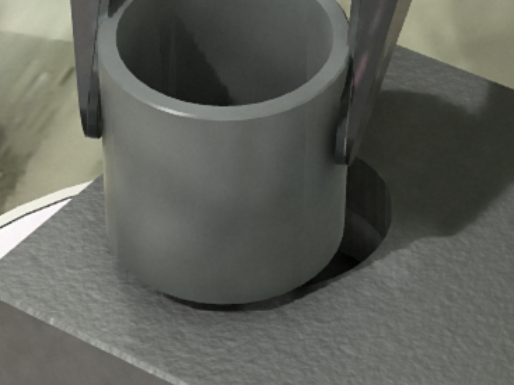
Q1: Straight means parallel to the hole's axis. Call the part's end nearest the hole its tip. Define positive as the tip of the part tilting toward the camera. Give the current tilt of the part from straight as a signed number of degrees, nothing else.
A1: -4
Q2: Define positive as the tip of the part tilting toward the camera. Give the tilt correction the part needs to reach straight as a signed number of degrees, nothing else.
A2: 4
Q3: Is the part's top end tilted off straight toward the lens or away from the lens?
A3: Toward the lens, 4 degrees.
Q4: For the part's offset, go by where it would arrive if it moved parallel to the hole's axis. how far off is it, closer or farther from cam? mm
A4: closer, 5.5 mm
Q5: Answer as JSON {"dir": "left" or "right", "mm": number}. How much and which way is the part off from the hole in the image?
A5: {"dir": "left", "mm": 6.8}
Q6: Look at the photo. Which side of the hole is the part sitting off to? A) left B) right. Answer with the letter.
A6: A
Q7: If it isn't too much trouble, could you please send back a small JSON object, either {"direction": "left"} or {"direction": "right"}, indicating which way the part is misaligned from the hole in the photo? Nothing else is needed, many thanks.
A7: {"direction": "left"}
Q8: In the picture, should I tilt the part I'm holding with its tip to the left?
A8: No
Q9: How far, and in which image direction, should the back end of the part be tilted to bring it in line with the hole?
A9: 3° to the left
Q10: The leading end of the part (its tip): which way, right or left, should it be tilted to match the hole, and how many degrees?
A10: Right, 3°
